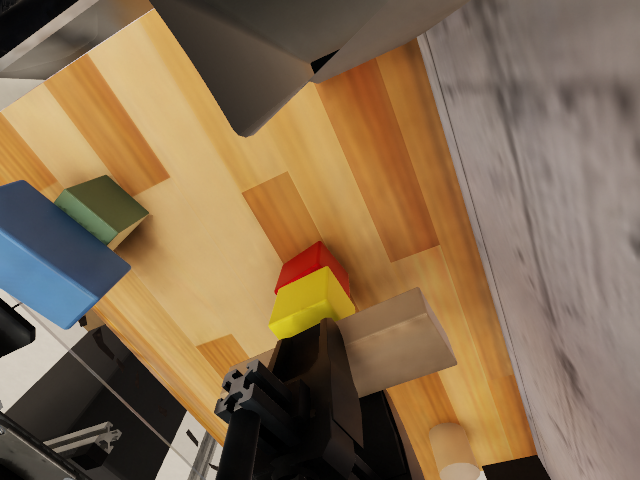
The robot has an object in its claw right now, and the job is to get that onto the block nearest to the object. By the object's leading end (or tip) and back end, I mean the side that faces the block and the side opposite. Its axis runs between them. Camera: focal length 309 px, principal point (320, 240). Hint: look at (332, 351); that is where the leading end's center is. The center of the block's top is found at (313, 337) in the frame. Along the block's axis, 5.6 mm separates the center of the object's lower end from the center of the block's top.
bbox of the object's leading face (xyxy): [229, 285, 447, 400]
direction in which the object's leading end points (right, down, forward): [0.03, -0.50, 0.86]
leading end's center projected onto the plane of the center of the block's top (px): (332, 341)
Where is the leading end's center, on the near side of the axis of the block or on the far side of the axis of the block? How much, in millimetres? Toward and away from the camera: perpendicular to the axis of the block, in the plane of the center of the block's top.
1.7 mm to the far side
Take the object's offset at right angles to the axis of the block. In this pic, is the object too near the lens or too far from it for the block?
Too far
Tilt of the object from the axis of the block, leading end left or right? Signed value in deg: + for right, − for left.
-1
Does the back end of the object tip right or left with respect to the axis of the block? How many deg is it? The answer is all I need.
1° right
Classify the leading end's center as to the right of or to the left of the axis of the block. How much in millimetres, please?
8.5 mm right
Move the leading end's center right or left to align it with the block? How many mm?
8.5 mm left
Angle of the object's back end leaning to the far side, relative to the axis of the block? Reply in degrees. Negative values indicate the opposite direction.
+4
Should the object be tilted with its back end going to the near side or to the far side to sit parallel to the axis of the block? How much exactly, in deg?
4° to the near side
